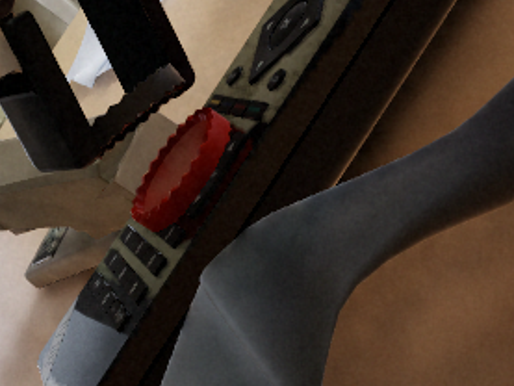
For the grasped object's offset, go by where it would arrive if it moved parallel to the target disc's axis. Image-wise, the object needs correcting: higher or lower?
Lower

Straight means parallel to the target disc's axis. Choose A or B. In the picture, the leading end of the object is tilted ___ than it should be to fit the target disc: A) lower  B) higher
A

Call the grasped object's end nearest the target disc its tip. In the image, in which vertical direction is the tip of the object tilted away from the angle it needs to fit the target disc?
Down

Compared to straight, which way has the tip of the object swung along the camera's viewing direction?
Toward the camera

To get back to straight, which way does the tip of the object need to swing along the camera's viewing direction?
Away from the camera

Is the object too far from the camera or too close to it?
Too far from the camera, by 3 mm.
